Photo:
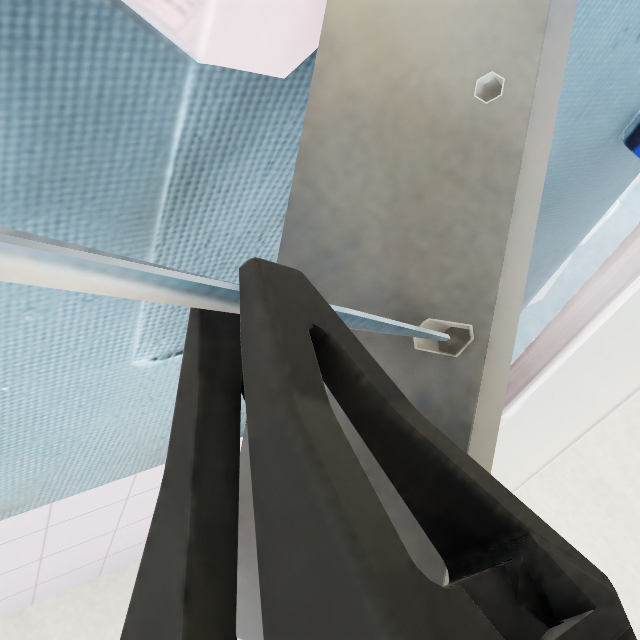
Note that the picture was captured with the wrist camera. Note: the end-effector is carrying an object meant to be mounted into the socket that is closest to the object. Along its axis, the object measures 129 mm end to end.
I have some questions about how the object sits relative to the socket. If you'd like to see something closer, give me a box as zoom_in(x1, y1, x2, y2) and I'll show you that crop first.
zoom_in(370, 250, 520, 400)
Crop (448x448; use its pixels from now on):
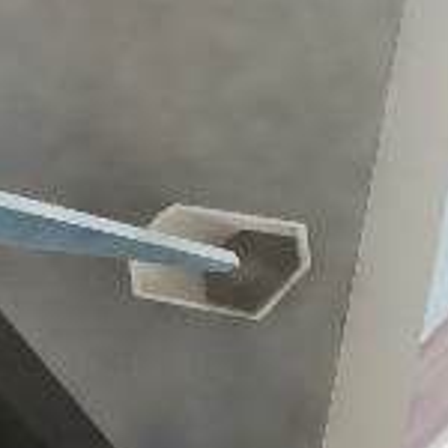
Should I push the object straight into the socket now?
Not yet. Tilt the object's rear end 4° to the near side, pivoting on its leading end. Then push it straight in.
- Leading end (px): [194, 256]
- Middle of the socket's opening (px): [217, 261]
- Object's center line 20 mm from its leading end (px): [82, 235]
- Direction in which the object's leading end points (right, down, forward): [0.58, 0.11, 0.80]
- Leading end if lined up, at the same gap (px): [194, 255]
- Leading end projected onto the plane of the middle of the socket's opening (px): [217, 262]
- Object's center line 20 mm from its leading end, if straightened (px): [98, 231]
